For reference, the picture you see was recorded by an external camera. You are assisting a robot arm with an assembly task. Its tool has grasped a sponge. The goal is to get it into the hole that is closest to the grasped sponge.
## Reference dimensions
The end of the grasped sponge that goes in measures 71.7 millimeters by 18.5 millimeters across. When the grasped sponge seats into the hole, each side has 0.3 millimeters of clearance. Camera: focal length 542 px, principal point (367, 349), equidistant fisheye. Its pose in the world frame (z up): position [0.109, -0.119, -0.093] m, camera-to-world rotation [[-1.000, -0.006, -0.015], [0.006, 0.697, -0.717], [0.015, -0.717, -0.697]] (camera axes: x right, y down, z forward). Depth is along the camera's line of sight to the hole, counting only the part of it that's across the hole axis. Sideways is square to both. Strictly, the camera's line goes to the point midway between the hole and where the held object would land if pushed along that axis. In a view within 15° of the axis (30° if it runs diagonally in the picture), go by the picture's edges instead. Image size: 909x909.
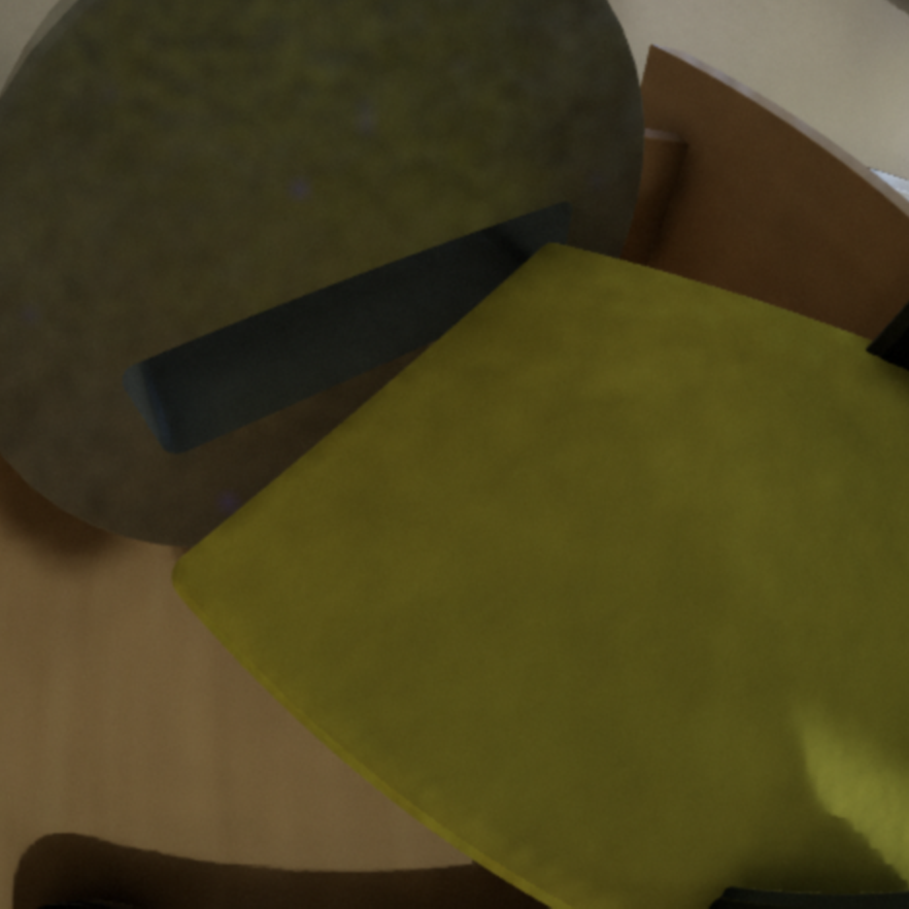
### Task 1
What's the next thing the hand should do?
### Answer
Tilt the sponge's back end 23.2 degrees left and 2.2 degrees away from the camera, pivoting on its leading end. Shift the sponge 4.6 mm right. Then slide it straight in.

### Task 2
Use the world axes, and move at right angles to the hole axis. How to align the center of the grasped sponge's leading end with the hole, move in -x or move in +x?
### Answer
-x

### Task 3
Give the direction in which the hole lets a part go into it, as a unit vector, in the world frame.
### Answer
[0.47, -0.88, 0.00]

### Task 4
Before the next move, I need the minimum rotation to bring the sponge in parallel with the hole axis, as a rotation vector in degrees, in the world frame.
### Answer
[-11, -6, -19]
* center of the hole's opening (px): (383, 318)
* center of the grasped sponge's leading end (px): (414, 411)
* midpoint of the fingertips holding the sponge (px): (843, 639)
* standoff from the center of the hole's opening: 15.1 mm
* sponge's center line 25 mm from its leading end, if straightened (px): (535, 570)
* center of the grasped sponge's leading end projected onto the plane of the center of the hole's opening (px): (358, 338)
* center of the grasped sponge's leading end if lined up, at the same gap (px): (442, 388)
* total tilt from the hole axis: 23.3 degrees
